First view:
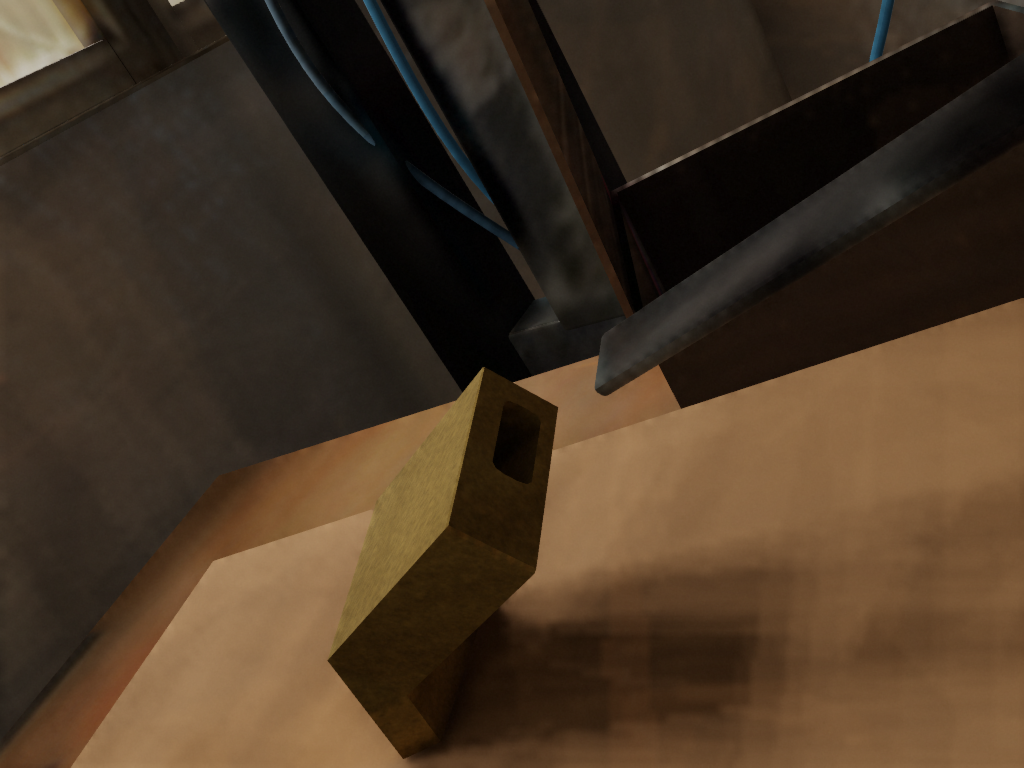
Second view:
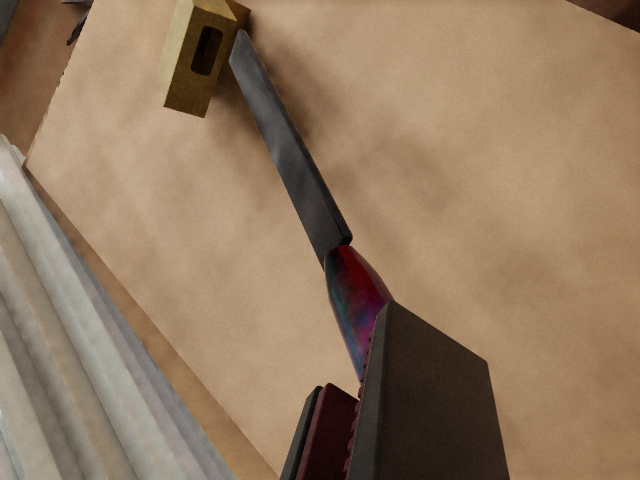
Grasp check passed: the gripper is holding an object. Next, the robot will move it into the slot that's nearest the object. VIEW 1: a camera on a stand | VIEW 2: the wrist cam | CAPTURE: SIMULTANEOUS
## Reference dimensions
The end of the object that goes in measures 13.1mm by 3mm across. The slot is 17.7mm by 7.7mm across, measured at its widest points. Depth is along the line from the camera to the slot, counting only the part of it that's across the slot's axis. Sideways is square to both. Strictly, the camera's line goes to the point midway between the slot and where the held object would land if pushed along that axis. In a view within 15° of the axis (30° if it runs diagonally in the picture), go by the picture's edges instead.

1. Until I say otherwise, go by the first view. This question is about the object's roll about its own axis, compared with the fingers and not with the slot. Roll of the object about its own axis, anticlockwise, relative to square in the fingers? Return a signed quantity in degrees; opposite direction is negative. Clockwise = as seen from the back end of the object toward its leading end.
12
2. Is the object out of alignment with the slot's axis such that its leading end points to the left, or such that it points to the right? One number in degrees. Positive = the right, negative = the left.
-12
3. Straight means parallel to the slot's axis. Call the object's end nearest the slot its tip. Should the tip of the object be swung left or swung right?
It should be swung right.
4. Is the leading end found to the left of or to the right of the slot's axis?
Right
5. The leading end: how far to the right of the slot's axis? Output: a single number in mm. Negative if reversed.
2
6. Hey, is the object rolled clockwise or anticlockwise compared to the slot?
Anticlockwise
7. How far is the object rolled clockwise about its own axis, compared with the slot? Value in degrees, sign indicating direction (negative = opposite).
-4
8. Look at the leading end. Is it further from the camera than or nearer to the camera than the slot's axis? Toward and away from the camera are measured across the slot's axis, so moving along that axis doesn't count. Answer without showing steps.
Further
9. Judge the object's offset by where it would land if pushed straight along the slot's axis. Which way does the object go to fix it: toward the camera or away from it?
Toward the camera, 10 mm.
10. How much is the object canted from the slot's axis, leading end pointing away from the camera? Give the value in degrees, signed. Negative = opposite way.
6
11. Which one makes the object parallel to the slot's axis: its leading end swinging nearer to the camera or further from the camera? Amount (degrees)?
Nearer, 6 deg
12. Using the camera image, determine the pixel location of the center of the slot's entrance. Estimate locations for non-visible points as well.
[517, 441]
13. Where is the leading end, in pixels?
[602, 366]
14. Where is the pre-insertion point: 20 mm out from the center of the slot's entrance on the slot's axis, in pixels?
[582, 368]
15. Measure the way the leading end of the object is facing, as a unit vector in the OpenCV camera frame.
[-0.61, 0.42, 0.67]
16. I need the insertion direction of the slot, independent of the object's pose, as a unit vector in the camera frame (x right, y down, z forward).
[-0.51, 0.61, 0.60]
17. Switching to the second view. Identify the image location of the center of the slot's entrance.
[206, 51]
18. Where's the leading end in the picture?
[236, 46]
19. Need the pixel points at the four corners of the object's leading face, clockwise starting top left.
[238, 27], [246, 29], [235, 63], [227, 62]
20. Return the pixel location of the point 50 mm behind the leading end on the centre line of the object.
[278, 130]
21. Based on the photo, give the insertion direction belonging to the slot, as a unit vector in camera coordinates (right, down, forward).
[-0.26, -0.53, 0.81]
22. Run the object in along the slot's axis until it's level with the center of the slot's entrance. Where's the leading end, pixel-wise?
[229, 33]
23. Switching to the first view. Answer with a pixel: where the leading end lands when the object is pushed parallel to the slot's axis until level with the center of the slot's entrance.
[551, 422]
